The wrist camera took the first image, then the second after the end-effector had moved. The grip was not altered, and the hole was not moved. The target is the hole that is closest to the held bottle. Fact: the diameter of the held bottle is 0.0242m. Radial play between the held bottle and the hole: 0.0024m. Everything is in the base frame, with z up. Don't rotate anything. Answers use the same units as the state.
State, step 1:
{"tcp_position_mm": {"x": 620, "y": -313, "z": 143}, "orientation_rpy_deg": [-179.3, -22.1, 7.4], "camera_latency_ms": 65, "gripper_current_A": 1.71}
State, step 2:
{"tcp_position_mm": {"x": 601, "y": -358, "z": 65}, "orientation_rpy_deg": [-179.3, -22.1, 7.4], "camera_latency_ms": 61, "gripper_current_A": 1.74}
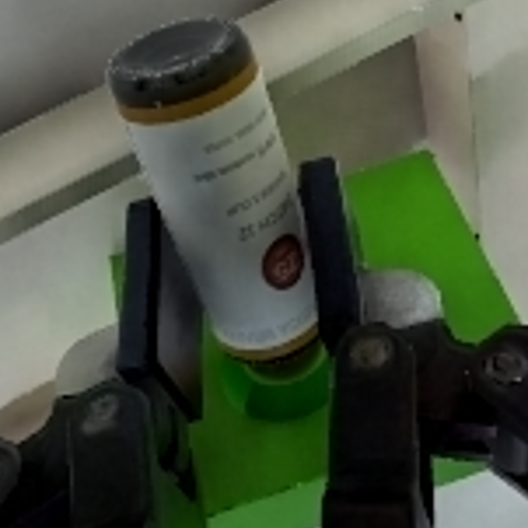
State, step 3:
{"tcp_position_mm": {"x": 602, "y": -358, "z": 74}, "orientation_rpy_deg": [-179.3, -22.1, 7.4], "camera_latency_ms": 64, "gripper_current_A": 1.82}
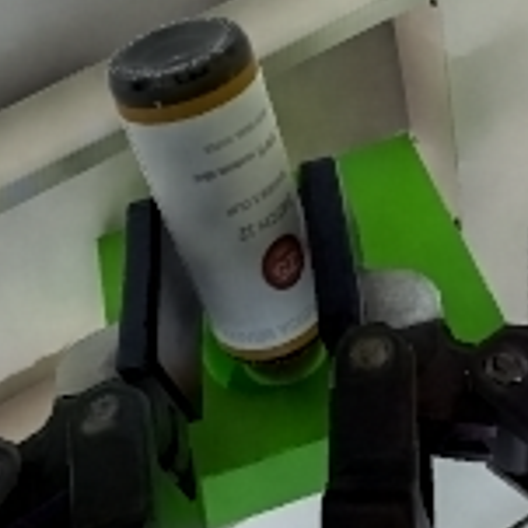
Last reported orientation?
[-179.3, -22.1, 7.4]
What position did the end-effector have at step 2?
{"x": 601, "y": -358, "z": 65}
